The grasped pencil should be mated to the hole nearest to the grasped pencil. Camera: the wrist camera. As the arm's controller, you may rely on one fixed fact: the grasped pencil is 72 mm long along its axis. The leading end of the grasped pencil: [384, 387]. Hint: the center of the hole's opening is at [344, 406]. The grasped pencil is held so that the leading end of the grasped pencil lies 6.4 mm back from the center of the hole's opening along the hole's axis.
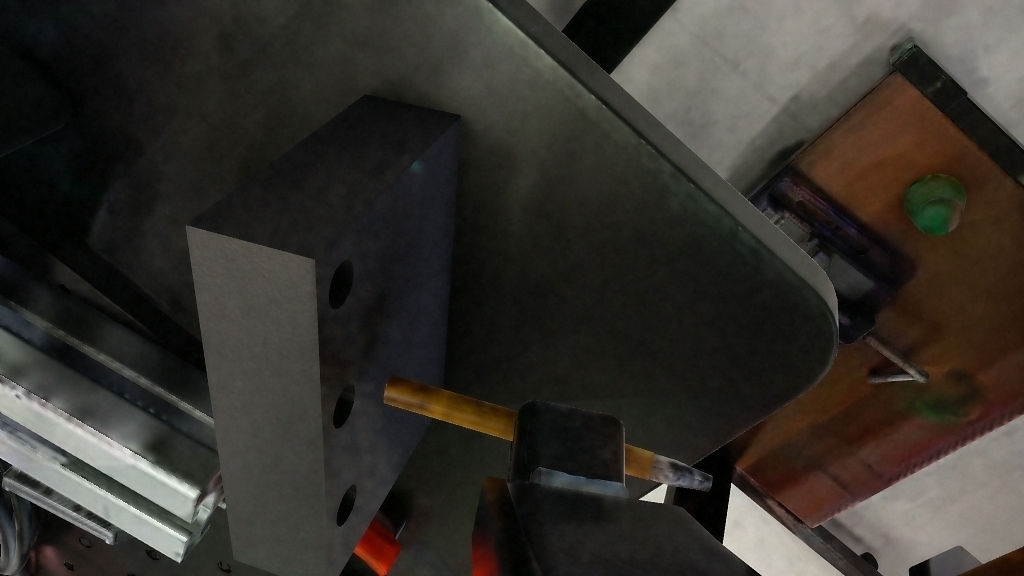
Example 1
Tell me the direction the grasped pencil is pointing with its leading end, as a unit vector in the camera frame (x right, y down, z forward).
[-0.96, -0.27, 0.08]
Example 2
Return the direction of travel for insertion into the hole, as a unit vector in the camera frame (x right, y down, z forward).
[-0.95, -0.25, 0.20]
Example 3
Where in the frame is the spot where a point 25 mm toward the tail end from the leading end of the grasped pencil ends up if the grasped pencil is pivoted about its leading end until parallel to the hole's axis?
[492, 419]
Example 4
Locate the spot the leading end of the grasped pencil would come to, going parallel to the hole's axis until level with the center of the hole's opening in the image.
[357, 379]
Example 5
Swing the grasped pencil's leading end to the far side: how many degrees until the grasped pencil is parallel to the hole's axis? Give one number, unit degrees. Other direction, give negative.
6.9
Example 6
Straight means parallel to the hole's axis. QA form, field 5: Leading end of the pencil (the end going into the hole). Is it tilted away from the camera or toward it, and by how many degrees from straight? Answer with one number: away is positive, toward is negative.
-6.9°
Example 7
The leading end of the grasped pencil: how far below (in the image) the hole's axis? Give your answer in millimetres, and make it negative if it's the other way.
-6.2
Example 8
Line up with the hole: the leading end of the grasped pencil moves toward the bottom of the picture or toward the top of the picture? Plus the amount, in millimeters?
6.2 mm down
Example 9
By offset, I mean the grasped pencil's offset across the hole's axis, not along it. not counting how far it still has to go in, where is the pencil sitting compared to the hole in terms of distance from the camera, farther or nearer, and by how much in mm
farther, 2.9 mm
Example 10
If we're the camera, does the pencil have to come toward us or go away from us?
toward us
